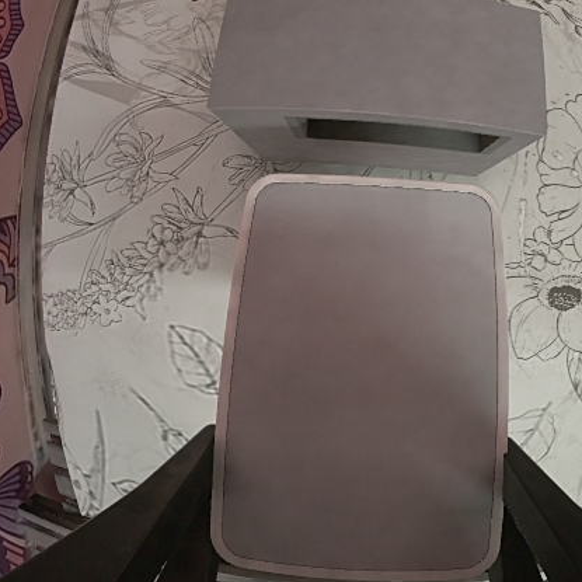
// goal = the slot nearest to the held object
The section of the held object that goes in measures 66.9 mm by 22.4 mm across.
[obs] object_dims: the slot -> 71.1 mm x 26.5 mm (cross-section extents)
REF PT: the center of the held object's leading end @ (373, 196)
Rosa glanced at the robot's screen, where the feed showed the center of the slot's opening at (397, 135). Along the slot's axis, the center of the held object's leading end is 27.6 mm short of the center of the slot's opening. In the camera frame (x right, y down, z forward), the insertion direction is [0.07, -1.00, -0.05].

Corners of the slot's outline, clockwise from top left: (295, 117), (501, 136), (479, 153), (305, 138)
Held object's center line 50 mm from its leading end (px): (364, 376)
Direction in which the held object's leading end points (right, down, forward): [0.06, -0.94, 0.32]
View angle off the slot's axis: 74°
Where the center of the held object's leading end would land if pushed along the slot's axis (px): (380, 104)

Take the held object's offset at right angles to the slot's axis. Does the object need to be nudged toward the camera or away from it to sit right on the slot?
Away from it

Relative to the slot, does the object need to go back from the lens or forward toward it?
Back from the lens, 31.1 mm.

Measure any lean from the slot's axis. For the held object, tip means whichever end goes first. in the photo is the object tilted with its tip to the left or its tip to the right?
left

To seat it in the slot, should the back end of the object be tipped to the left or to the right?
left

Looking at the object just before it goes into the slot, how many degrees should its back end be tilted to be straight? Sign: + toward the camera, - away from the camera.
-22°

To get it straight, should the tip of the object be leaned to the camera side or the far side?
Lean it 22° to the camera side.

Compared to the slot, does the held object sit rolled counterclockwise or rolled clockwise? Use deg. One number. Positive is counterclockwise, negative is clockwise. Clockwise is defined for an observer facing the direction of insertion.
1

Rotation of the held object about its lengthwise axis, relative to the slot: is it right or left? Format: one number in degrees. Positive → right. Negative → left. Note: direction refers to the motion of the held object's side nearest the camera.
-1
